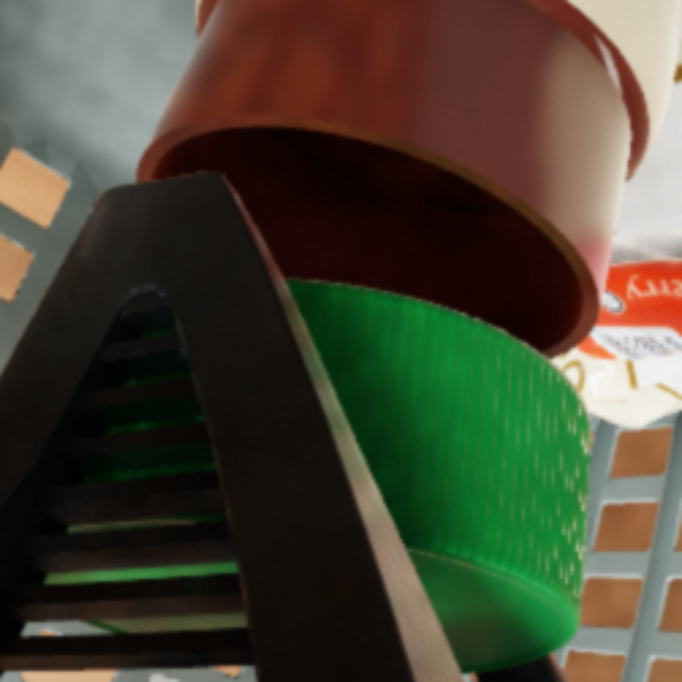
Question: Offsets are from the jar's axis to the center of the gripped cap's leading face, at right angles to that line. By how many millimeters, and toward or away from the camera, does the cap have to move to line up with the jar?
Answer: 8 mm toward the camera.
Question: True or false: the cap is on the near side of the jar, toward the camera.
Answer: False
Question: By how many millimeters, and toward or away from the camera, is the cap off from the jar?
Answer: 8 mm away from the camera.
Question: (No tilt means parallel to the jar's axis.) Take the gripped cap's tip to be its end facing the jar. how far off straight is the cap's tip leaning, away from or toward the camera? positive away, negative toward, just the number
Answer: +8°
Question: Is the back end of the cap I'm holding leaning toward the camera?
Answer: Yes.
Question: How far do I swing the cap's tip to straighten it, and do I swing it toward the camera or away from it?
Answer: 8°, toward the camera
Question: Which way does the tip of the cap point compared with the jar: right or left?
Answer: Left
